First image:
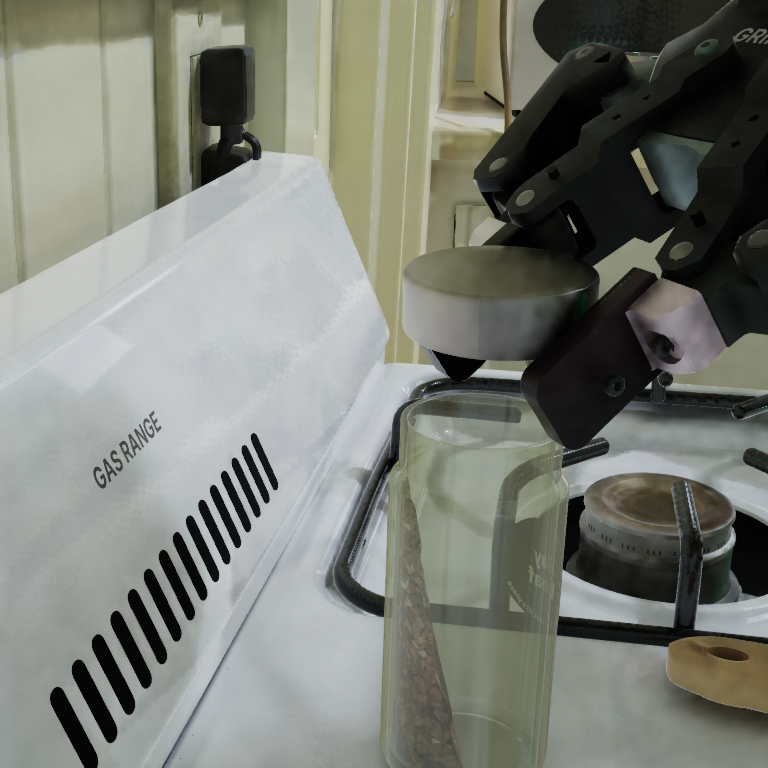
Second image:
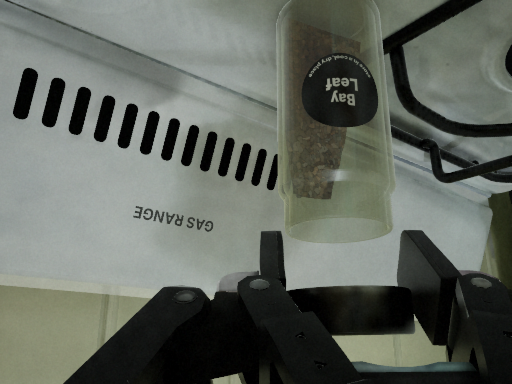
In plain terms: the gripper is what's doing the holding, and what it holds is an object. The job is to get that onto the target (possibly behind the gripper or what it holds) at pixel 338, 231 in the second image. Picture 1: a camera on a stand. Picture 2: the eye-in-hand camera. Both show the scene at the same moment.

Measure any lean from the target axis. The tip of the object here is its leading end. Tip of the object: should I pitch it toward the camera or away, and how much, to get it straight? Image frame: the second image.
Away, 2.1°
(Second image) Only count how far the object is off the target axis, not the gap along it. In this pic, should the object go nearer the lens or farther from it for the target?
Farther
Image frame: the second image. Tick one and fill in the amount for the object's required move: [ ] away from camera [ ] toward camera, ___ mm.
Away from camera, 3 mm
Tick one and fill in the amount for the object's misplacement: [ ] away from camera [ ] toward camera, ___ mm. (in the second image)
Toward camera, 3 mm
